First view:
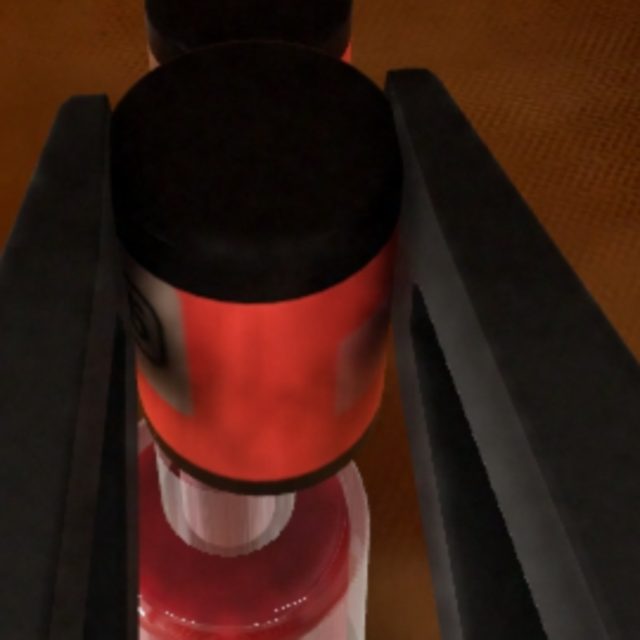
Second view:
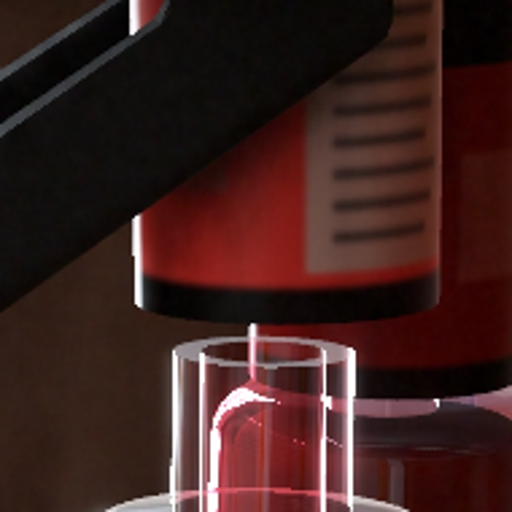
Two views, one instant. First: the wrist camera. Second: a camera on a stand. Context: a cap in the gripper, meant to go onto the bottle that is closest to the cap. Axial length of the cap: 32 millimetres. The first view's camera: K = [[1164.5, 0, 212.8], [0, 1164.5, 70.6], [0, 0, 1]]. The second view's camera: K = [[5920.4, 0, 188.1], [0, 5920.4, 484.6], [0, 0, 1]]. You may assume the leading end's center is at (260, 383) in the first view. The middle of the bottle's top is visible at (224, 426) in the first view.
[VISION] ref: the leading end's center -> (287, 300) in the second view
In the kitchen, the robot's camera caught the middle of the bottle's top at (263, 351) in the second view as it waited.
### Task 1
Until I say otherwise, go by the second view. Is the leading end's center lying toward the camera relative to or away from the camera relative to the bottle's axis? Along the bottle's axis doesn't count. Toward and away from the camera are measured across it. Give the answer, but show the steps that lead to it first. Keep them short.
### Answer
The second view: leading end at (287, 300), bottle at (263, 351)
The first view: leading end at (260, 383), bottle at (224, 426)
Let g be the gap along the axis, d the offset away from the second view's camera, and s the offset to the right in the second view
s ≈ 1.6 mm
In the second view it looks 3.7 mm out along the axis: 0.98 g + 0.17 d = 3.7
In the first view it looks 3.4 mm across the axis (right is positive): -1.0 d + 0.05 s = 3.4
Solving: g = 4.4 mm, d = -3.3 mm
Answer: Toward
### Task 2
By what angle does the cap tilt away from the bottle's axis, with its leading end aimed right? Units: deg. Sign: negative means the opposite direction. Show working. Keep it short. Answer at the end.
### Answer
Leading end at (287, 300)
10 mm back along its center line: (286, 160)
If it were straight, that would be at (289, 160)
The difference has a component of 2.4 px left
At about 14.16 px/mm, that's 2.4 / 14.16 = 0.2 mm
Its upper end leans asin(0.2 / 10) = 1° that way, so its leading end points right
Answer: 1
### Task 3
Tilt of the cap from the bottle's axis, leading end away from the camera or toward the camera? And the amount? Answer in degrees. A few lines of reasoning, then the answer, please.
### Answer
If it were straight, the cap would be seen about 81° from end-on
It's seen about 81° from end-on
Its upper end leans 81 - 81 = 0°
Answer: 0°
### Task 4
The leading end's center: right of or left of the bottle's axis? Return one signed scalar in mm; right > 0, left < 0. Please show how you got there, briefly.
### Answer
Leading end at (287, 300), bottle at (263, 351)
Gap along the axis ≈ 4.3 mm
Pushed straight on, it lands at (286, 360)
Its miss has a component of 22.5 px right
Scale that way ≈ 14.01 px/mm
Offset = 22.5 / 14.01 = 1.6 mm
Answer: 1.6
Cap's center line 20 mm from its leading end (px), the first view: (255, 239)
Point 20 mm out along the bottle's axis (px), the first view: (216, 287)
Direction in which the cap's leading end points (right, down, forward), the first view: [0.05, 0.74, 0.67]
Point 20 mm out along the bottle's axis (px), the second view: (267, 74)
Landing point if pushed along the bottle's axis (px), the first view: (261, 410)
